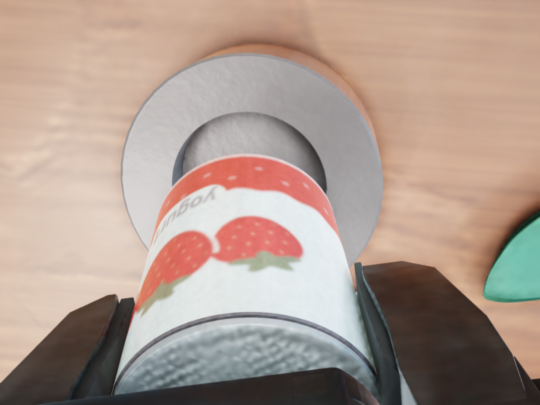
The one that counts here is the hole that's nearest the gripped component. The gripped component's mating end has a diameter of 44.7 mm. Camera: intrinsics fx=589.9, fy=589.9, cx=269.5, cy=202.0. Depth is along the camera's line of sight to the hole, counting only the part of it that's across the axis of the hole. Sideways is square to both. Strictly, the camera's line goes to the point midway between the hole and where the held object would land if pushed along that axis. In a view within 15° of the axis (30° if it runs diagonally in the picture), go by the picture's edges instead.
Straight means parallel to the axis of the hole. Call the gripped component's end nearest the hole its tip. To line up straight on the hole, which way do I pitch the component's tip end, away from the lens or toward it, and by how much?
Away from the lens, 5°
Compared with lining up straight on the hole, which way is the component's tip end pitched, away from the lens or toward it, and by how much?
Toward the lens, 5°
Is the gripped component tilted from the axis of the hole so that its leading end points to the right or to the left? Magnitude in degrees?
12° left
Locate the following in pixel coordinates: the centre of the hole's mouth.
(248, 189)
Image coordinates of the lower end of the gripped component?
(246, 232)
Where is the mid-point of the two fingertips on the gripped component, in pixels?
(249, 327)
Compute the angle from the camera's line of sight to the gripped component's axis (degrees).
32
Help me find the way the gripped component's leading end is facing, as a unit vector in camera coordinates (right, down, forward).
[-0.04, -0.48, 0.88]
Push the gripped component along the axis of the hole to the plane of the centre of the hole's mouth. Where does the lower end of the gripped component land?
(263, 191)
